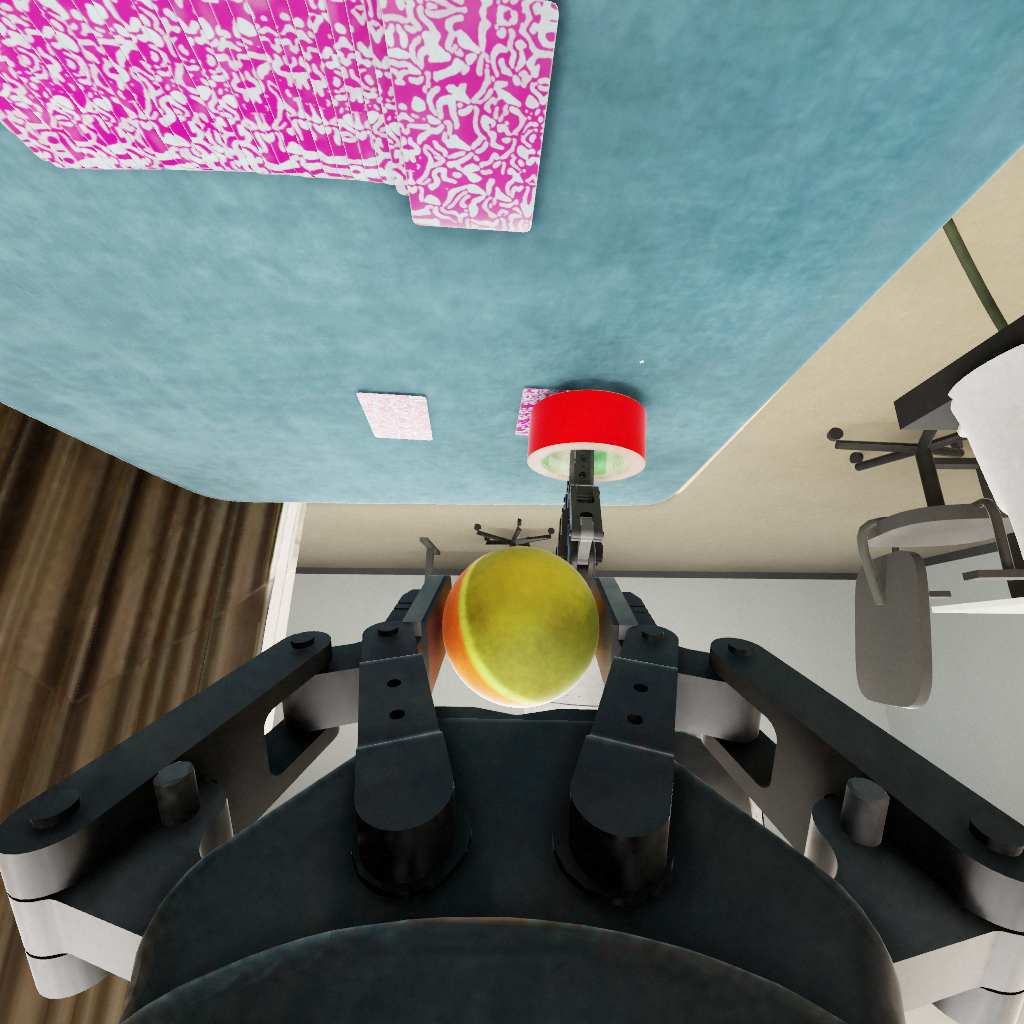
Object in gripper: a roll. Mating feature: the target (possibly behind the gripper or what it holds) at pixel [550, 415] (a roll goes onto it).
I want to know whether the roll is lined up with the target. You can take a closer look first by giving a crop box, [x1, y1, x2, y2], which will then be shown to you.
[430, 260, 710, 540]
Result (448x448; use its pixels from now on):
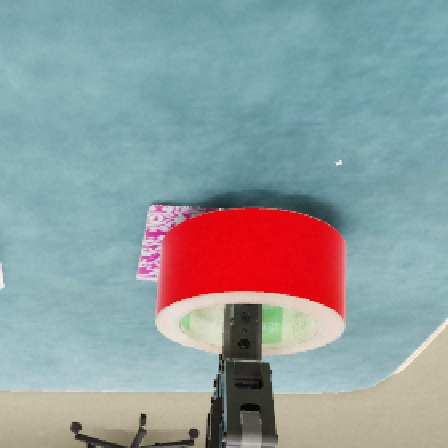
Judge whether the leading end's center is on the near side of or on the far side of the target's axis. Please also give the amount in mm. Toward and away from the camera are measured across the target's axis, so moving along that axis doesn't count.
8 mm to the near side
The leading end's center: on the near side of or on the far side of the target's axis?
near side
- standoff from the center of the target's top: 7 mm
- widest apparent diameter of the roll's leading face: 185 px
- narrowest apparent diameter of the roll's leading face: 79 px
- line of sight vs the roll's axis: 65°
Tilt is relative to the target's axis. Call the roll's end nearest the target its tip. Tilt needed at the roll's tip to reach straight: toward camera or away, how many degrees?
Away, 3°
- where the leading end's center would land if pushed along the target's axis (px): (251, 239)
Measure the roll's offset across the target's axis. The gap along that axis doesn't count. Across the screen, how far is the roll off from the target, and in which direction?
32 mm to the right
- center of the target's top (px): (193, 248)
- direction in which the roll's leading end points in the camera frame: [0.08, -0.97, 0.23]
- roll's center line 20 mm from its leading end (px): (250, 284)
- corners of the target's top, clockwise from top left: (150, 205), (260, 210), (228, 284), (137, 280)
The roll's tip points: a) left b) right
b
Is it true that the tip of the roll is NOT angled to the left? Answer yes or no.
yes
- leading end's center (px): (251, 251)
